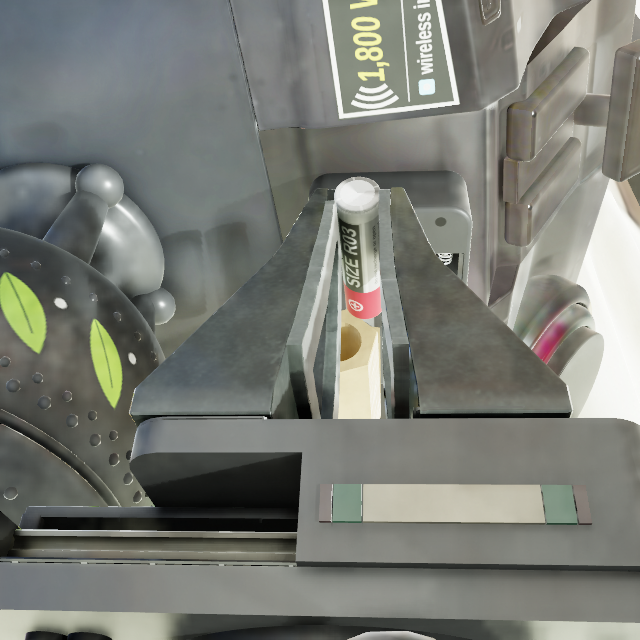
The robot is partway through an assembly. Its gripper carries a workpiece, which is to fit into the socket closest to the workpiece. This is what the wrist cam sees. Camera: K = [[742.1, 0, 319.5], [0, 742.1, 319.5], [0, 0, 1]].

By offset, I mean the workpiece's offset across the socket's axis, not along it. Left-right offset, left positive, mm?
-8.5 mm
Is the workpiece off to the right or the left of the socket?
It's off to the right.
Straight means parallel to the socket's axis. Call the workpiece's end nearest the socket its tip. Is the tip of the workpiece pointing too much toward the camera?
No
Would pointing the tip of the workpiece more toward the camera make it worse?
No
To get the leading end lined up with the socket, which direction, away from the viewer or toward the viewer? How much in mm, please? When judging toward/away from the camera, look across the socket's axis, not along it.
Away, 0.6 mm
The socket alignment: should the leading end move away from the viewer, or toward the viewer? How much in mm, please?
Away, 0.6 mm
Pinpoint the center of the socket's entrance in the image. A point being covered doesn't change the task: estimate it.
[337, 341]
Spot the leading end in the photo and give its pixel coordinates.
[365, 306]
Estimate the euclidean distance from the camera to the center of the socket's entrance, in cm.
21.3 cm
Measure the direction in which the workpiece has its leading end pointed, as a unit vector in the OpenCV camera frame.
[0.09, 0.54, 0.84]
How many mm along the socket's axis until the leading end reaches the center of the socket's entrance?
16.3 mm
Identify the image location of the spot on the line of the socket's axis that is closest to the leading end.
[333, 307]
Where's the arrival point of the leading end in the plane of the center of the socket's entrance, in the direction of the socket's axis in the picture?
[367, 340]
